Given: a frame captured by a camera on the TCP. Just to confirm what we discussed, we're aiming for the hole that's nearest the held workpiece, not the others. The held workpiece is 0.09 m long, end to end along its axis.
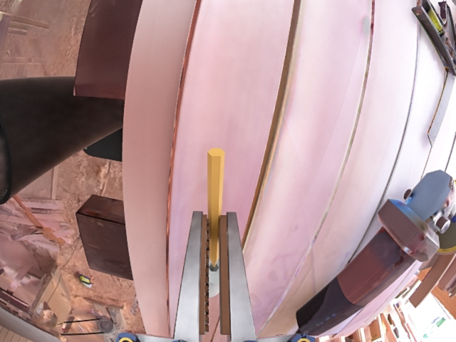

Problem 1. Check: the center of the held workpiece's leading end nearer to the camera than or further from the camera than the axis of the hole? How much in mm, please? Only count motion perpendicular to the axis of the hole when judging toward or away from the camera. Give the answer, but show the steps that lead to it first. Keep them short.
Leading end at (213, 266), hole at (213, 267)
Gap along the axis ≈ 0.4 mm
Pushed straight in, it lands at (213, 267)
Its miss has a component of 0.1 px further from the camera
Scale that way ≈ 1.27 px/mm
Offset = 0.1 / 1.27 = 0.1 mm
Answer: 0.1 mm further
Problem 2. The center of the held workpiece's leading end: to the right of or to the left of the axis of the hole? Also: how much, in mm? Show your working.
Leading end at (213, 266), hole at (213, 267)
Gap along the axis ≈ 0.4 mm
Pushed straight in, it lands at (213, 267)
Its miss has a component of 0.1 px to the right
Scale that way ≈ 1.48 px/mm
Offset = 0.1 / 1.48 = 0.1 mm
Answer: 0.1 mm right
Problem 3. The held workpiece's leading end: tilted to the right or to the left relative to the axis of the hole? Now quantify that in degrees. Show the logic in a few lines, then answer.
Leading end at (213, 266)
50 mm back along its center line: (214, 221)
If it were straight, that would be at (230, 223)
The difference has a component of 15.5 px to the left
At about 2.03 px/mm, that's 15.5 / 2.03 = 7.6 mm
Its rear end leans asin(7.6 / 50) = 9° that way, so its leading end points to the right
Answer: 9° right
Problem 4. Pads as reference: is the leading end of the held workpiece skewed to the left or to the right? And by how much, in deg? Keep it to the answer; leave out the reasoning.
0°
